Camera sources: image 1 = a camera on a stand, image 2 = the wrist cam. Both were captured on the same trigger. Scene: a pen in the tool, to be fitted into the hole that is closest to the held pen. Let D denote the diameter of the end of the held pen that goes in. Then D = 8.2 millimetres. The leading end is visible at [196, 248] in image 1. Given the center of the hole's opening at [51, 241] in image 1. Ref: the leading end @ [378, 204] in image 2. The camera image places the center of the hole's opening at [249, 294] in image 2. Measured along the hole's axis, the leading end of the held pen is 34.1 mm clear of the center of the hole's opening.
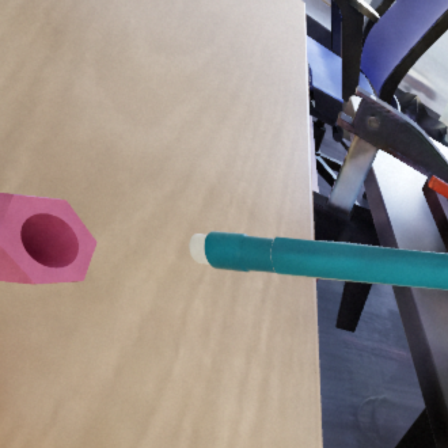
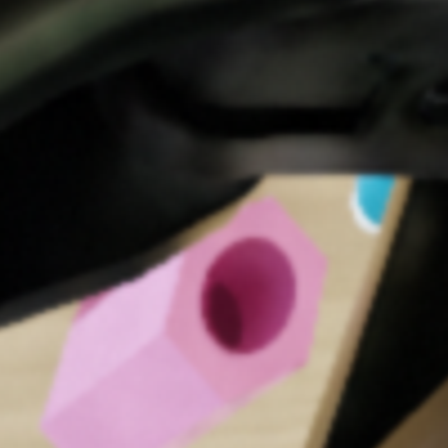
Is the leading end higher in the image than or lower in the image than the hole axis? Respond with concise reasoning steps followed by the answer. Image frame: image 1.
Leading end at [196, 248], hole at [51, 241]
Gap along the axis ≈ 34.1 mm
Pushed straight in, it lands at [48, 233]
Its miss has a component of 7.3 px up in the image
Scale that way ≈ 4.75 px/mm
Offset = 7.3 / 4.75 = 1.5 mm
So: Higher
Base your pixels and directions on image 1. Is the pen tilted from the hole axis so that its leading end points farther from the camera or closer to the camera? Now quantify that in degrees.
8 deg closer
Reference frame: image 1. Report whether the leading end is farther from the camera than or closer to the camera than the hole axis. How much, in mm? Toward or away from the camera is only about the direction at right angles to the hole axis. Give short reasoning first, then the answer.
Image 1: leading end at [196, 248], hole at [51, 241]
Image 2: leading end at [378, 204], hole at [249, 294]
Let g be the gap along the axis, d the offset away from image 1's camera, and s the offset downward in image 1
s ≈ -1.5 mm
In image 1 it looks 22.1 mm out along the axis: 0.66 g + 0.76 d + 0.01 s = 22.1
In image 2 it looks 0.6 mm across the axis (down is positive): -0.98 d - 0.22 s = 0.6
Solving: g = 33.8 mm, d = -0.3 mm
So: 0.3 mm closer
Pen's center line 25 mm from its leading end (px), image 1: [315, 259]
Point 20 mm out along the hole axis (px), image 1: [137, 249]
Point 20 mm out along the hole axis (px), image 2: [326, 235]
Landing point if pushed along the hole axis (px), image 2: [241, 307]
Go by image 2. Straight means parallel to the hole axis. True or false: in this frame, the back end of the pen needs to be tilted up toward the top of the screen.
False
